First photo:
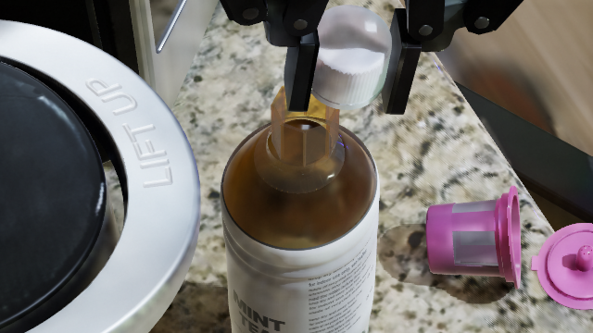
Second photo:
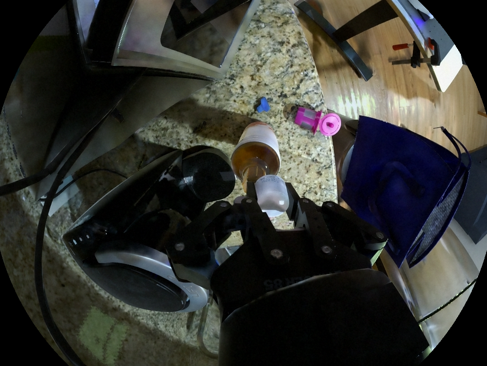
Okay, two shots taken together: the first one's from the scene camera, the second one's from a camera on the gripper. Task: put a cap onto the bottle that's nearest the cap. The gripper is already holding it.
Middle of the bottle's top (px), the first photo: [305, 105]
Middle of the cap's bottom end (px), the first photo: [344, 75]
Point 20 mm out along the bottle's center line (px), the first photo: [305, 72]
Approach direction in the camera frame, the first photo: [0.00, 0.57, 0.82]
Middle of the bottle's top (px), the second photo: [254, 186]
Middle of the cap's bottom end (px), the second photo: [269, 188]
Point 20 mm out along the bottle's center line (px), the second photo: [253, 197]
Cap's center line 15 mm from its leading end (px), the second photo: [270, 198]
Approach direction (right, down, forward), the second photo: [0.11, -0.50, 0.86]
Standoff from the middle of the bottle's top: 10.0 mm
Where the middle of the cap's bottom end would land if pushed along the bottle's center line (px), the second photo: [269, 182]
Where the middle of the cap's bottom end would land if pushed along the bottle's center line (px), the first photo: [343, 91]
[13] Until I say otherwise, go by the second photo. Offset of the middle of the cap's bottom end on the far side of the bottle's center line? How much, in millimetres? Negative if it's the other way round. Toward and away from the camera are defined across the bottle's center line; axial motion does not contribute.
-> -4.8
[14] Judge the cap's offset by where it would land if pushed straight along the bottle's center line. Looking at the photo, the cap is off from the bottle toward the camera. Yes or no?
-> Yes
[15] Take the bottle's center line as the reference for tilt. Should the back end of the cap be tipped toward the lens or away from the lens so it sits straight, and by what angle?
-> Toward the lens, 6°
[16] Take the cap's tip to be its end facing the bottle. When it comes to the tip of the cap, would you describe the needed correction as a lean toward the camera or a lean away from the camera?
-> Away
